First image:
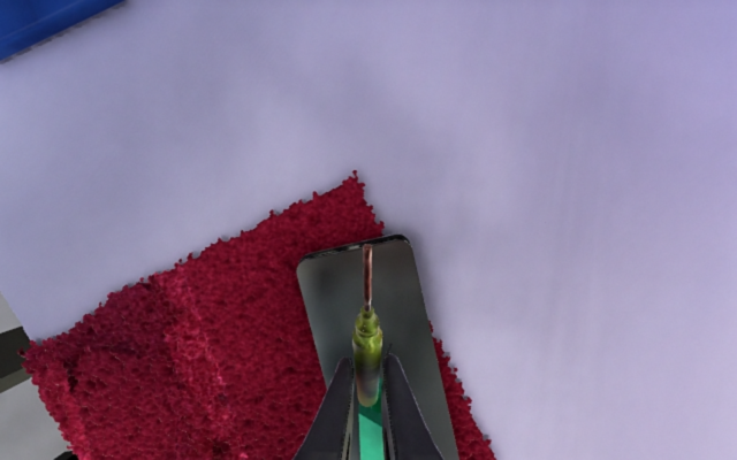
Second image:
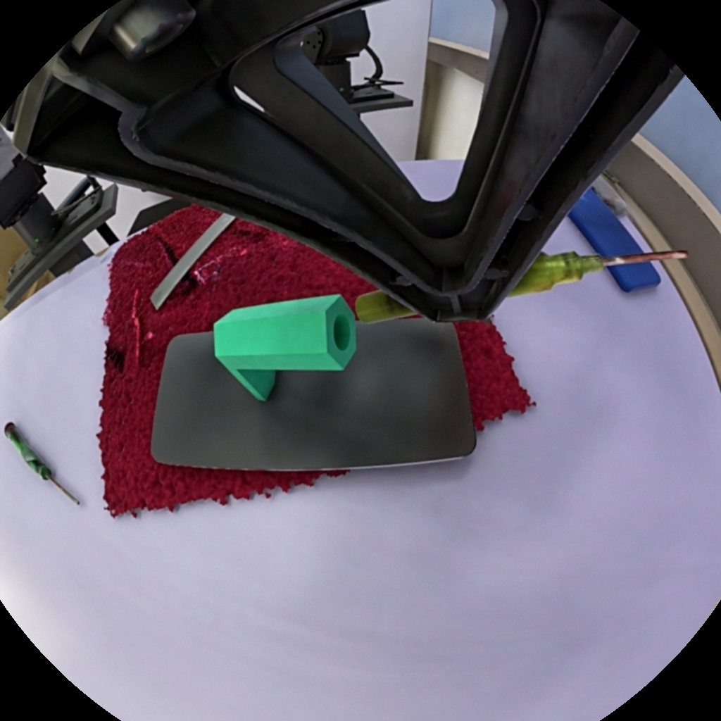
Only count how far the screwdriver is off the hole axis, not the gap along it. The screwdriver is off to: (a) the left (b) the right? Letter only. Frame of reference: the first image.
a

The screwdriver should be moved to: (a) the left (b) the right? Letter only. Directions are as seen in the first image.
b

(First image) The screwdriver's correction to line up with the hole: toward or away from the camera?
Away

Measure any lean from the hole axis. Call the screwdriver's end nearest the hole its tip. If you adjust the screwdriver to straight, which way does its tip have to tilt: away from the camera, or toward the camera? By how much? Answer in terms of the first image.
Toward the camera, 14 degrees
